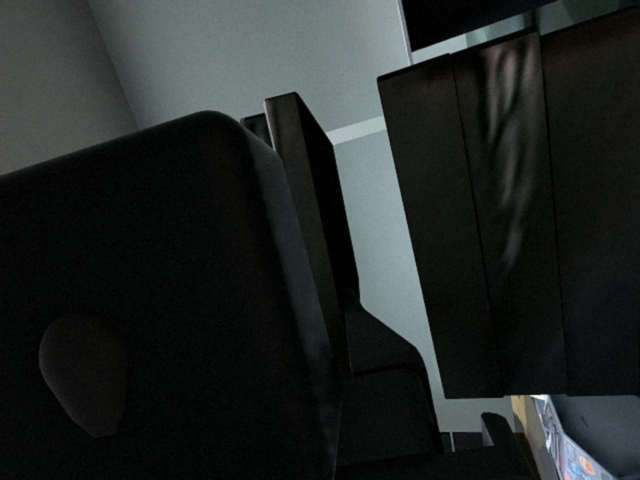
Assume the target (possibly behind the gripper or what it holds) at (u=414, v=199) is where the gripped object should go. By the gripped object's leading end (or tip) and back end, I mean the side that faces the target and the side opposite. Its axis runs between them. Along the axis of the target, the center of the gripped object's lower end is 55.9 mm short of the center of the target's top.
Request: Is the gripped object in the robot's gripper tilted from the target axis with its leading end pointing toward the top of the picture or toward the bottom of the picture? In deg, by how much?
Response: 1 degree down
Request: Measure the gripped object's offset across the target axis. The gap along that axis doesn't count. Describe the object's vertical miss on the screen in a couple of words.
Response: Too far down
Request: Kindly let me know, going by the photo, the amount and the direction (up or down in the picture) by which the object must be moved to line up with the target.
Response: Up, 14.0 mm
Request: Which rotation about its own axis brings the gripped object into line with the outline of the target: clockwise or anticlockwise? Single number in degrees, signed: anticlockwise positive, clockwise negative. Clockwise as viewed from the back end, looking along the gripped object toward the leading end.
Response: -7
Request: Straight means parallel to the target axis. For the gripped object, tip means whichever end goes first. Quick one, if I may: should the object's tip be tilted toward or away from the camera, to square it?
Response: Toward
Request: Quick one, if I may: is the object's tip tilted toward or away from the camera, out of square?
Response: Away
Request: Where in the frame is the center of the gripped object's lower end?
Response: (343, 231)
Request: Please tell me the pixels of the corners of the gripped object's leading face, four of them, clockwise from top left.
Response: (296, 88), (332, 143), (358, 278), (369, 441)
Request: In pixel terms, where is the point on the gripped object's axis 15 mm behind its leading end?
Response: (324, 235)
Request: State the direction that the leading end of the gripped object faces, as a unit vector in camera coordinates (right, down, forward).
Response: [0.97, -0.18, -0.13]
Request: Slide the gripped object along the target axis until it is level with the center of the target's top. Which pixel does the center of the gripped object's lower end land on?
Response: (417, 217)
